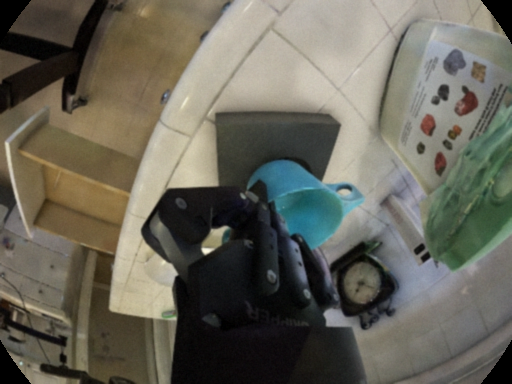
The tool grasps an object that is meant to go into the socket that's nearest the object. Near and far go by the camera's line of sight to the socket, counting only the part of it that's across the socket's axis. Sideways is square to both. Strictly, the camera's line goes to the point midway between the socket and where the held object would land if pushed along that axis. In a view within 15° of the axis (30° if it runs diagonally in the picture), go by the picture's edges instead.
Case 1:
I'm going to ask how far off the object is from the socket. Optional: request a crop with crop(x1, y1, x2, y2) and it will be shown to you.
crop(200, 90, 350, 240)
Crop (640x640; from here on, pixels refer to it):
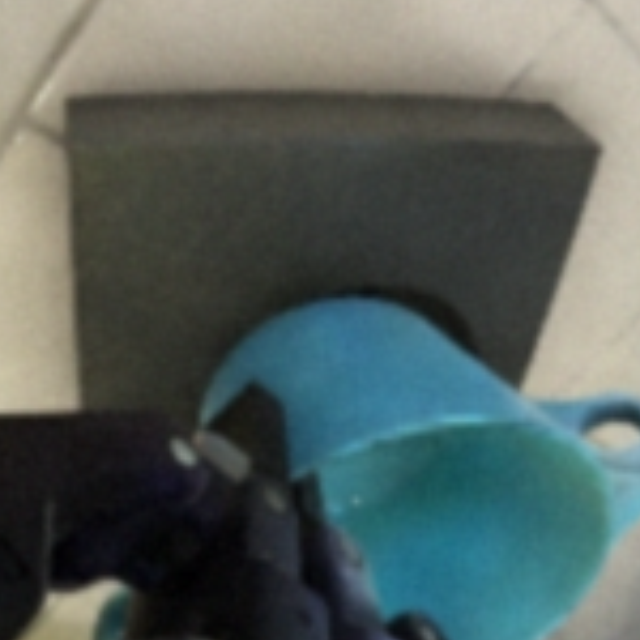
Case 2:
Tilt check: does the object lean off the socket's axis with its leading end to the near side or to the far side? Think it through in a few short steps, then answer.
If it were straight, the object would be seen about 46° from end-on
It's seen about 43° from end-on
Its rear end leans 46 - 43 = 3° to the near side, so its leading end points to the far side
Final answer: Far side
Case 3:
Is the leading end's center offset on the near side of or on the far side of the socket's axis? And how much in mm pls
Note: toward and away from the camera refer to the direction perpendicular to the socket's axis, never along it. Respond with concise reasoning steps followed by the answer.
Leading end at (328, 403), socket at (355, 397)
Gap along the axis ≈ 14.4 mm
Pushed straight in, it lands at (313, 368)
Its miss has a component of 43.5 px to the near side
Scale that way ≈ 2.52 px/mm
Offset = 43.5 / 2.52 = 17.3 mm
Final answer: Near side, 17.3 mm
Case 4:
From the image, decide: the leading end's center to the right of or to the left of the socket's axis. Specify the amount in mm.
Left, 7.3 mm
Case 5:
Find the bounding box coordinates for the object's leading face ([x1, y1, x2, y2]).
[202, 295, 447, 494]
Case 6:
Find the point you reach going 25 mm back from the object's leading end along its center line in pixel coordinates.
(355, 469)
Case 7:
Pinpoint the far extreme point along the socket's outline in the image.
(387, 474)
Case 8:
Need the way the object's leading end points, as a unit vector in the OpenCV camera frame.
[-0.19, -0.65, 0.73]
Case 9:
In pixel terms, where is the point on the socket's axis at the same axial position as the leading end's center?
(370, 432)
